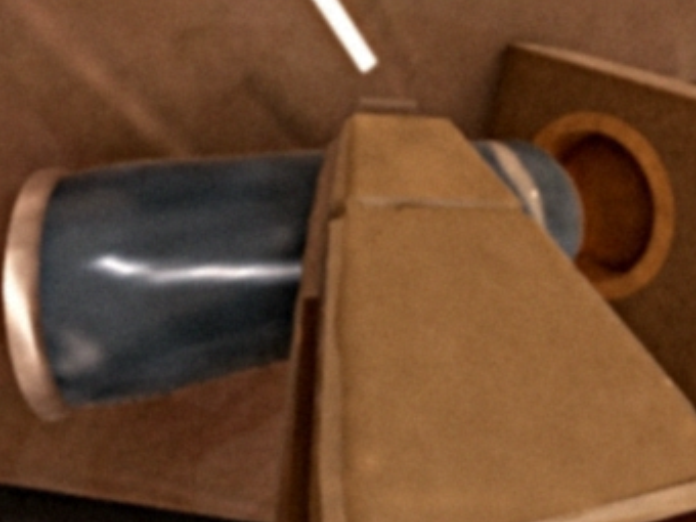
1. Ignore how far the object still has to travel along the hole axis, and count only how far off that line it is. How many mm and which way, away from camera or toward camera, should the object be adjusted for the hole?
7.0 mm toward the camera.

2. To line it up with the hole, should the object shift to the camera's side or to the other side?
the camera's side

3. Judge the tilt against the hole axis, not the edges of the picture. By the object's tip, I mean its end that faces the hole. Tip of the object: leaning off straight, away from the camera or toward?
Toward
